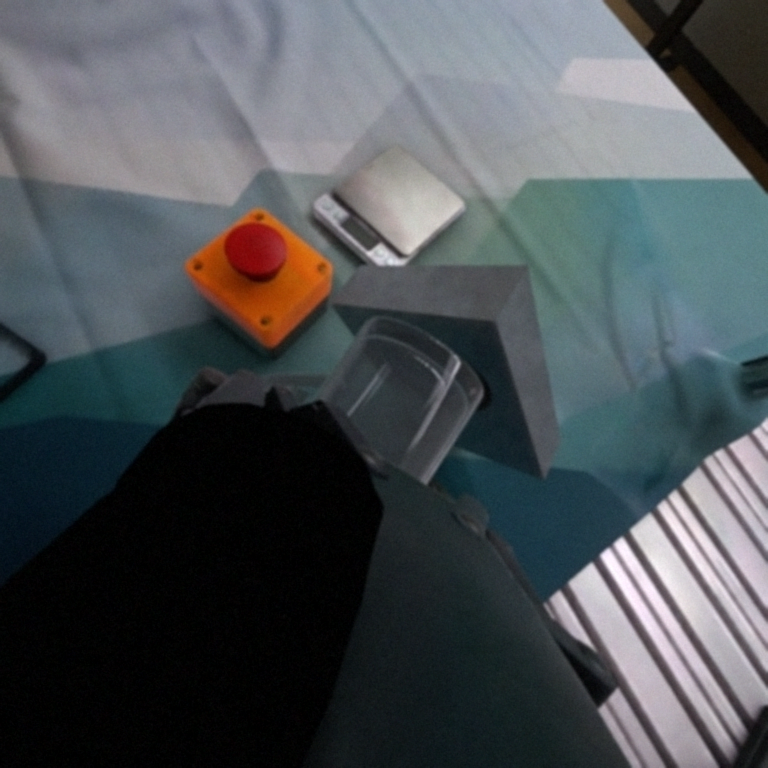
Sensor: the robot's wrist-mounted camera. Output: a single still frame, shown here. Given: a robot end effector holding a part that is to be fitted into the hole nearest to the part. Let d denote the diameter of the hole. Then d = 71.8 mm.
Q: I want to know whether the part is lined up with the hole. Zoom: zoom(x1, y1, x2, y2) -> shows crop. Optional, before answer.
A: zoom(270, 210, 590, 530)
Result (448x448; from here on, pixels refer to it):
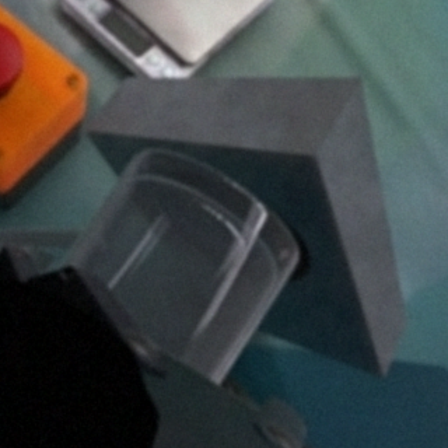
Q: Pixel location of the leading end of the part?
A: (213, 211)
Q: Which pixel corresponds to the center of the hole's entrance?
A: (228, 231)
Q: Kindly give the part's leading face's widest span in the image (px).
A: 193
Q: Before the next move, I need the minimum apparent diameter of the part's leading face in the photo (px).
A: 64
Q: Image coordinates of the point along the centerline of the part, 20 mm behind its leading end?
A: (184, 255)
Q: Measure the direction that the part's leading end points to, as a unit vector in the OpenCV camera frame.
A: [0.55, -0.80, 0.22]
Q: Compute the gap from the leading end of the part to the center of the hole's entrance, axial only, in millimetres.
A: 6.6
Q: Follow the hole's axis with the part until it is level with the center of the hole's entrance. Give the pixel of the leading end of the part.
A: (222, 198)
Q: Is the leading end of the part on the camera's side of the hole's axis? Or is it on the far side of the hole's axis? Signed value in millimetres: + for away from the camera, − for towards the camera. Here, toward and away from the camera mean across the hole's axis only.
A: -22.1
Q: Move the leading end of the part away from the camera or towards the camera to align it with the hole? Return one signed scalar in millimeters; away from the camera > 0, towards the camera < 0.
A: 22.1
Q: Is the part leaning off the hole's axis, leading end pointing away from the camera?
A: no
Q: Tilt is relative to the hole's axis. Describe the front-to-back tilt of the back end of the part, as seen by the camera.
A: Leaning away from the camera
